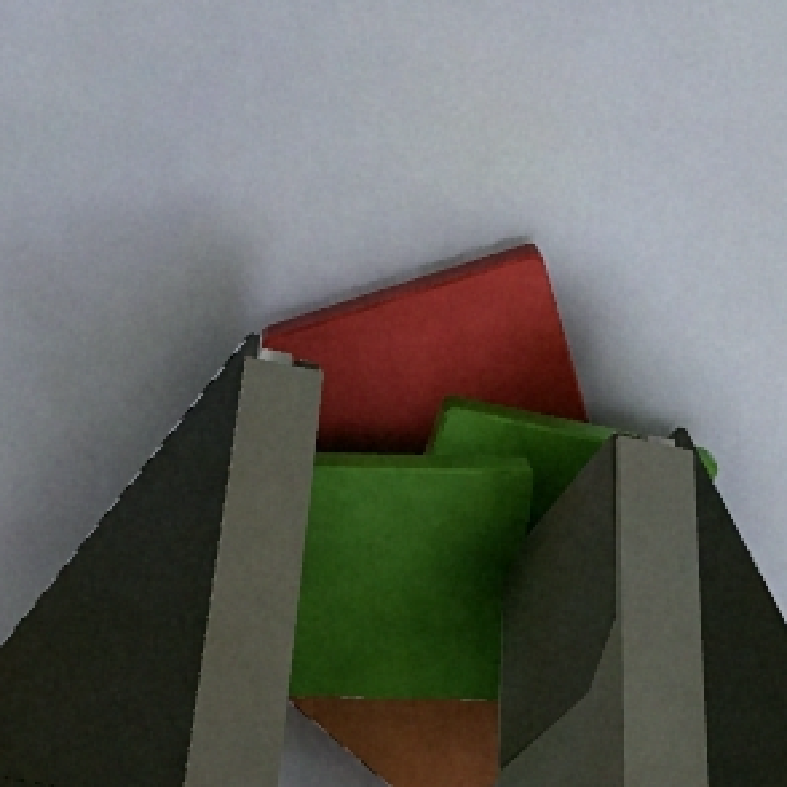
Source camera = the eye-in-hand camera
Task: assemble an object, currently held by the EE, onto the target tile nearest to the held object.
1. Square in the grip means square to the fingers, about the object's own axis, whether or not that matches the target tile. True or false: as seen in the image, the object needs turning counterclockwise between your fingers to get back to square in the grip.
False

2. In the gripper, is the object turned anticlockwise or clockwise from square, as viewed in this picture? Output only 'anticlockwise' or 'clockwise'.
anticlockwise

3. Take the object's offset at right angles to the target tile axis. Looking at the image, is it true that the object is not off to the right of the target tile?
Yes

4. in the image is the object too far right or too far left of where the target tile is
too far left

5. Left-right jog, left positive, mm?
-15 mm

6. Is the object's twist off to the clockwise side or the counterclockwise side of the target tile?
counterclockwise
